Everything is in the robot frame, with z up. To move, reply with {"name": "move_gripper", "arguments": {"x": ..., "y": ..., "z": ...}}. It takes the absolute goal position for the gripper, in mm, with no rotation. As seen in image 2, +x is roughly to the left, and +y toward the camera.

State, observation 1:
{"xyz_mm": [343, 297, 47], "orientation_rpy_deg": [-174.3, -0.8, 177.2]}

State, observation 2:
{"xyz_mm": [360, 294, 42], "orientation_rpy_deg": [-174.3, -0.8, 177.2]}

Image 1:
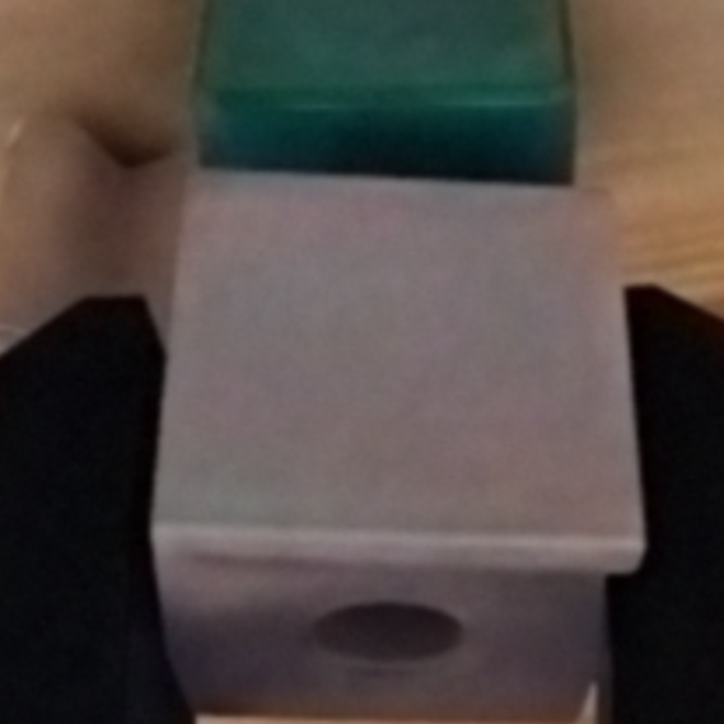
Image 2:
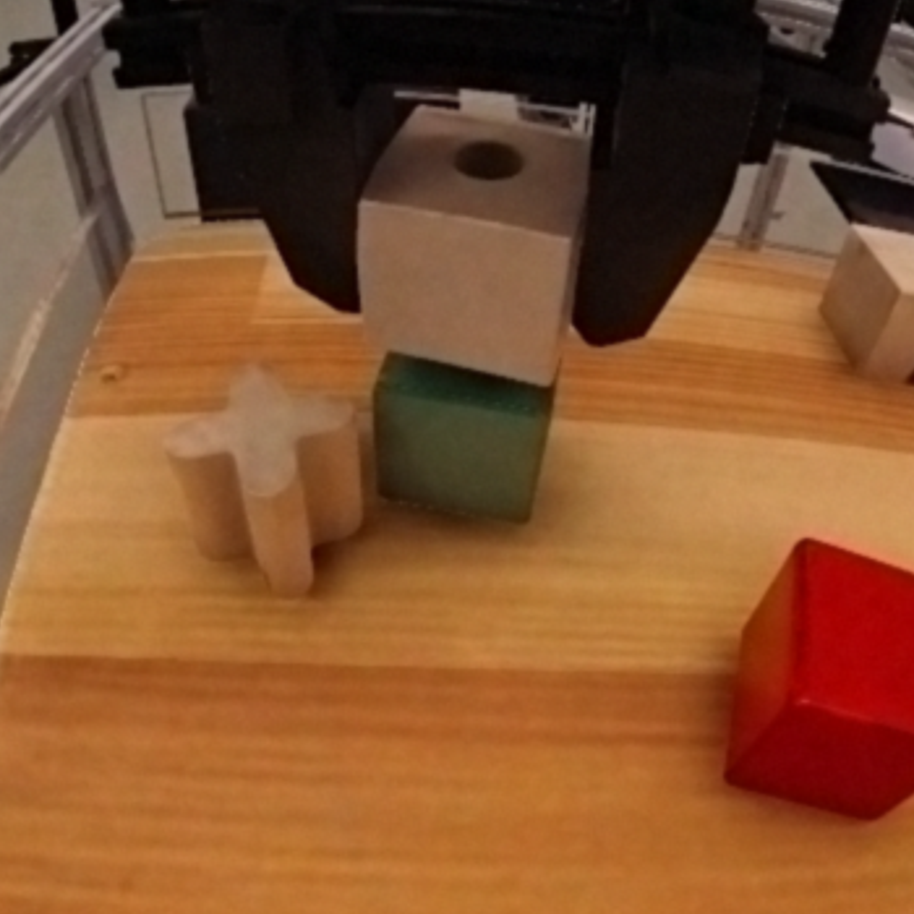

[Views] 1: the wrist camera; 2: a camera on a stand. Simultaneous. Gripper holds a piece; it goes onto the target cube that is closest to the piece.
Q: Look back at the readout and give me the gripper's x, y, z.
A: [360, 294, 42]
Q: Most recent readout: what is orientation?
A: [-174.3, -0.8, 177.2]
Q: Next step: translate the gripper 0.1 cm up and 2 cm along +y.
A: {"name": "move_gripper", "arguments": {"x": 360, "y": 314, "z": 43}}
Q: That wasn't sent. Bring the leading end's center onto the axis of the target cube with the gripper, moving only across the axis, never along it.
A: {"name": "move_gripper", "arguments": {"x": 360, "y": 295, "z": 42}}
